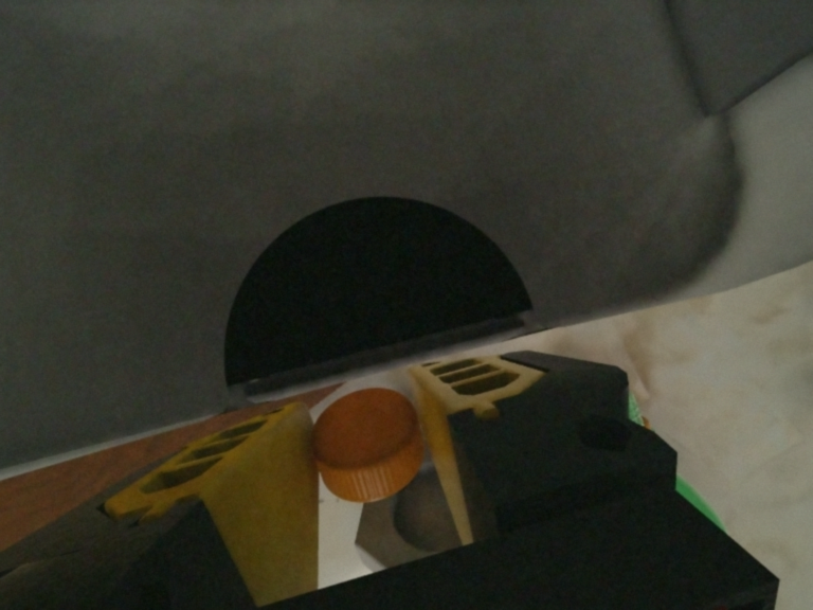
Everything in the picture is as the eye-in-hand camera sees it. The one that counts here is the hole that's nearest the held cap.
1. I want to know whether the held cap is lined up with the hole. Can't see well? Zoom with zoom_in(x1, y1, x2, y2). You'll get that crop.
zoom_in(230, 320, 520, 610)
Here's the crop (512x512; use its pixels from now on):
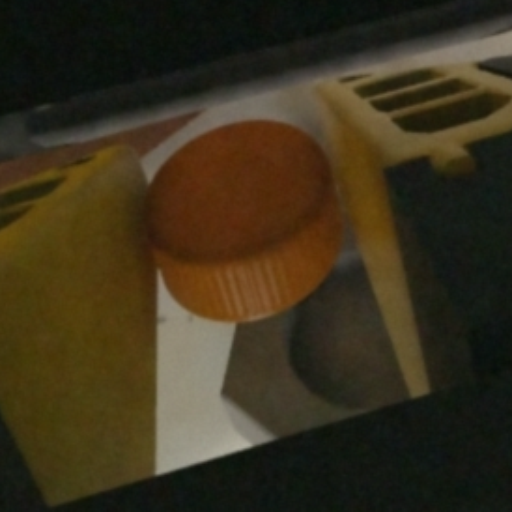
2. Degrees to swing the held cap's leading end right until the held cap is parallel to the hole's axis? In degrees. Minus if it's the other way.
-0.3
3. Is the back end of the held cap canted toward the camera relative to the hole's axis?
No
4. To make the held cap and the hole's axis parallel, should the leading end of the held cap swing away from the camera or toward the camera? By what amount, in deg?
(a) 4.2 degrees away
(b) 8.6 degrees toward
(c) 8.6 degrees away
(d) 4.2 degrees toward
a
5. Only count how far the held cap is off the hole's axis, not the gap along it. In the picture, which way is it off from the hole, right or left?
left
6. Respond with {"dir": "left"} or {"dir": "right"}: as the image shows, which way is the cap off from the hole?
{"dir": "left"}
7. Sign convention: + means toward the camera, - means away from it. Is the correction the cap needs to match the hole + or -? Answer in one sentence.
The correction is -.
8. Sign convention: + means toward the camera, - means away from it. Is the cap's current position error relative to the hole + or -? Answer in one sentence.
The error is +.
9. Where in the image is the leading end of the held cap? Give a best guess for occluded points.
(252, 237)
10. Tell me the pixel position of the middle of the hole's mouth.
(363, 321)
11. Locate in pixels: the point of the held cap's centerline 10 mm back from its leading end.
(238, 192)
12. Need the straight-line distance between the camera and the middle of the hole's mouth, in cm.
14.6 cm
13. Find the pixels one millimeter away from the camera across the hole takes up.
5.0
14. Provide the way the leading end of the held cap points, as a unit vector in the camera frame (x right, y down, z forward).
[0.18, 0.87, 0.46]
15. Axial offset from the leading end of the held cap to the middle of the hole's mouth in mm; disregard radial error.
33.4 mm
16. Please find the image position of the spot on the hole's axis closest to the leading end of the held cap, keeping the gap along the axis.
(339, 205)
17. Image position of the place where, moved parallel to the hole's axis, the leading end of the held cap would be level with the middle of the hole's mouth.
(288, 351)
